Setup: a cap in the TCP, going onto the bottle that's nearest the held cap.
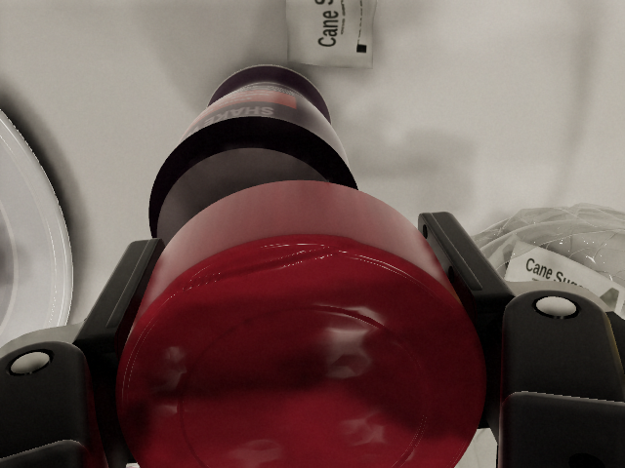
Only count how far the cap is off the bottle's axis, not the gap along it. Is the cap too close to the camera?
Yes.
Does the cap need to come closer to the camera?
No.
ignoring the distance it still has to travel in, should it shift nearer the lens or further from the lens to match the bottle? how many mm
further from the lens, 1.3 mm
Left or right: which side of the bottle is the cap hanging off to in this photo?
right
